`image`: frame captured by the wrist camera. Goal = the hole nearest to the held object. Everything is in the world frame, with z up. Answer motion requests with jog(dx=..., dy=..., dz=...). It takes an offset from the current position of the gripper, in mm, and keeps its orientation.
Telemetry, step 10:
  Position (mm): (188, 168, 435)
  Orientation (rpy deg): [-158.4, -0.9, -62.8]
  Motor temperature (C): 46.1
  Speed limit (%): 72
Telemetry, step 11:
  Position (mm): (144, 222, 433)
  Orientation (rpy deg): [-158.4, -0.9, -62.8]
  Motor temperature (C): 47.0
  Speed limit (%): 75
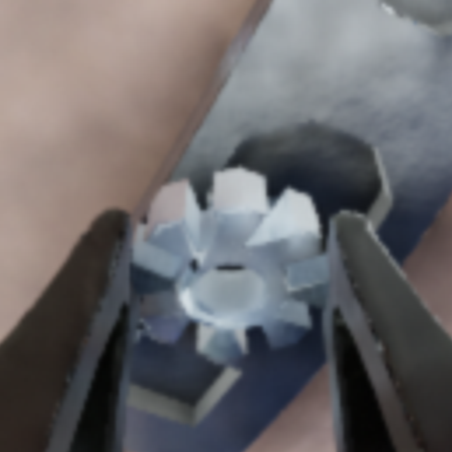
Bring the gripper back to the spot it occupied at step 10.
jog(dx=44, dy=-54, dz=2)
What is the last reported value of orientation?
[-158.4, -0.9, -62.8]
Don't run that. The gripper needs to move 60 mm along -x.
jog(dx=-60, dy=0, dz=0)
